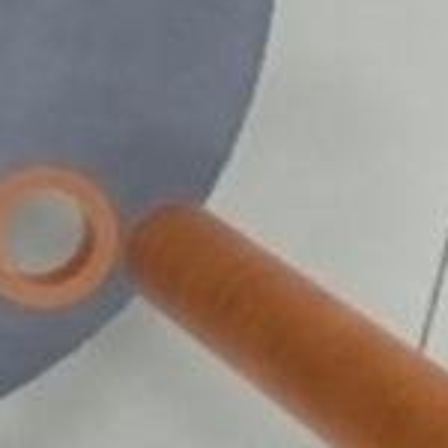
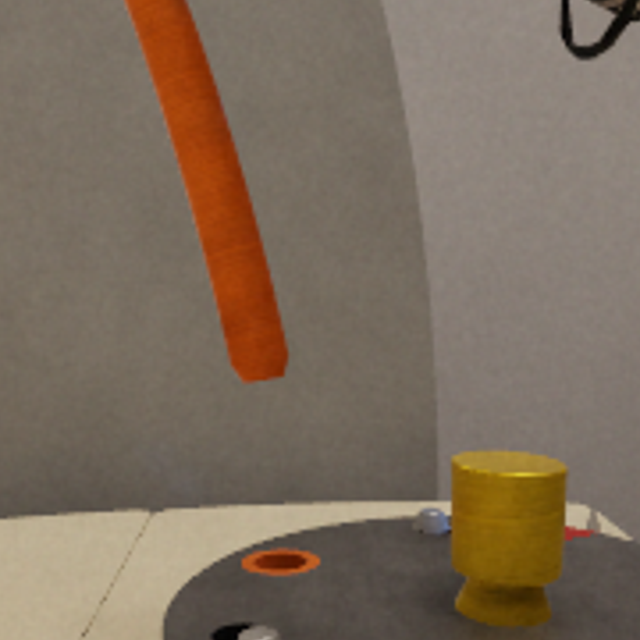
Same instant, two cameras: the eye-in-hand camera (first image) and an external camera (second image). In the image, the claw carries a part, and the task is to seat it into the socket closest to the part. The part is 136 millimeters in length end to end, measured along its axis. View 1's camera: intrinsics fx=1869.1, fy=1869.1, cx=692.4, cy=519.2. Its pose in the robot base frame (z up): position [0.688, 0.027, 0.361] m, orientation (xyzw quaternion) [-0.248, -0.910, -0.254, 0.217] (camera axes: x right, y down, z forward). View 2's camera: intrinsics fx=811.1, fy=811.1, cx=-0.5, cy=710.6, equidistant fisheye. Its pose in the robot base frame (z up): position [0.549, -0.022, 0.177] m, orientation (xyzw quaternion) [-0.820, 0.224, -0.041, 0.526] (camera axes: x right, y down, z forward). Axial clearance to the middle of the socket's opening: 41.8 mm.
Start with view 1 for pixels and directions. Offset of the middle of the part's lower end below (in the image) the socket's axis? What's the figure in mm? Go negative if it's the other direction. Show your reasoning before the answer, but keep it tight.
Leading end at (163, 245), socket at (45, 238)
Gap along the axis ≈ 41.8 mm
Pushed straight in, it lands at (65, 166)
Its miss has a component of 67.9 px toward the top of the picture
Scale that way ≈ 7.76 px/mm
Offset = 67.9 / 7.76 = 8.8 mm
=> -8.8
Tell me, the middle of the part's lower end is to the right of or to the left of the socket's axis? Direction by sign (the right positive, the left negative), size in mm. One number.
3.6
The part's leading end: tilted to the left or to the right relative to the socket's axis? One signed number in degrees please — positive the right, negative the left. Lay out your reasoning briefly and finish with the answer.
Leading end at (163, 245)
50 mm back along its center line: (382, 405)
If it were straight, that would be at (332, 380)
The difference has a component of 49.1 px to the right
At about 10.64 px/mm, that's 49.1 / 10.64 = 4.6 mm
Its tail end leans asin(4.6 / 50) = 5° that way, so its leading end points to the left
=> -5
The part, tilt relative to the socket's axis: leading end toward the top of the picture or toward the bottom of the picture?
up
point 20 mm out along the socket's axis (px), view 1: (87, 277)
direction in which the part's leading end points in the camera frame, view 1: [-0.60, -0.39, 0.70]
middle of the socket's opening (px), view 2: (280, 561)
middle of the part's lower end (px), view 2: (263, 379)
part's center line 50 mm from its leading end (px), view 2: (202, 141)
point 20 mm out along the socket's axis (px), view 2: (275, 474)
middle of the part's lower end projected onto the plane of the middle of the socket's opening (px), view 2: (278, 575)
